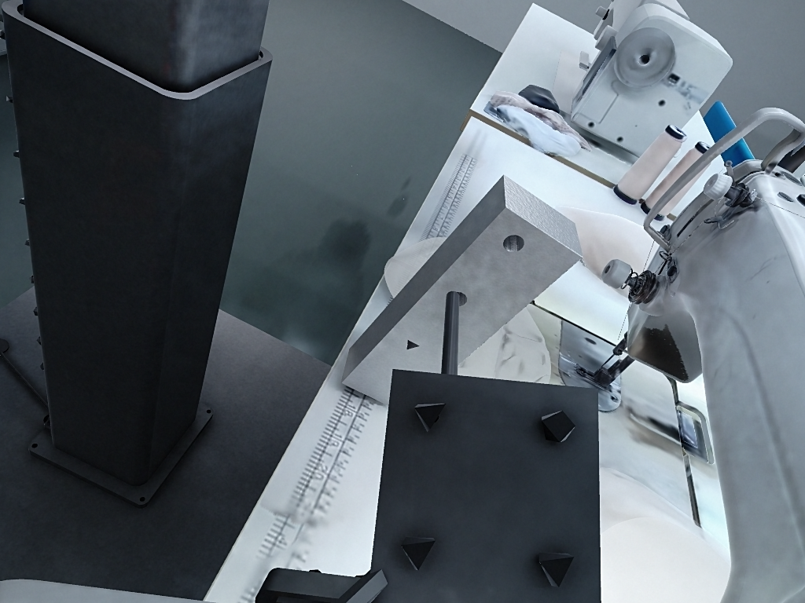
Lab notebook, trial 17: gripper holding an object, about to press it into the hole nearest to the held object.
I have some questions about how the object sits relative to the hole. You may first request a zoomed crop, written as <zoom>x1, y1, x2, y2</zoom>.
<zoom>410, 230, 550, 370</zoom>
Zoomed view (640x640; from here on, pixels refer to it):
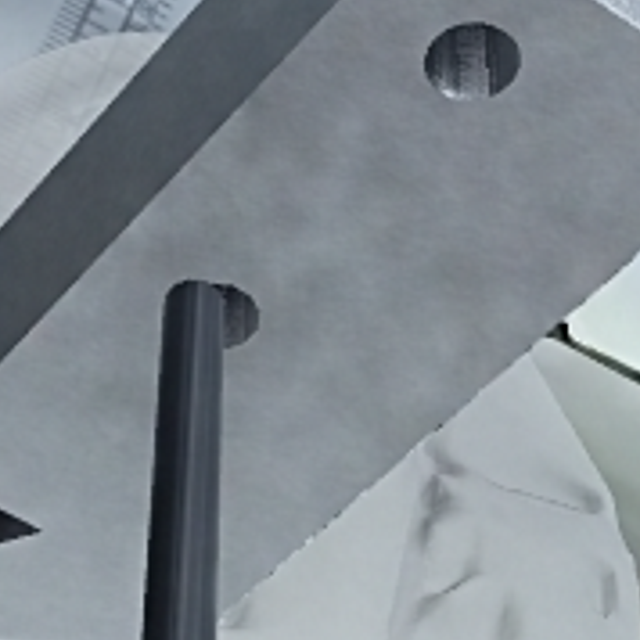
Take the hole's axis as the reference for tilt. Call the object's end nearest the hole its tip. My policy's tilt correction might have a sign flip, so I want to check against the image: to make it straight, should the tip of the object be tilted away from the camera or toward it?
The tip should be tilted toward the camera.
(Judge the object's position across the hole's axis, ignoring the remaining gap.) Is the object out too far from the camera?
No
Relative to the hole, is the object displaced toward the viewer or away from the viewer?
Toward the viewer
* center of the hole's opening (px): [216, 316]
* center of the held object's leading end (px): [193, 305]
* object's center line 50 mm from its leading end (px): [183, 557]
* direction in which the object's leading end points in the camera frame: [0.10, -0.50, 0.86]
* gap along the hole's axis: 14.8 mm
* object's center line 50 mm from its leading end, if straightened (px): [174, 630]
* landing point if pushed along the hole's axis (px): [198, 225]
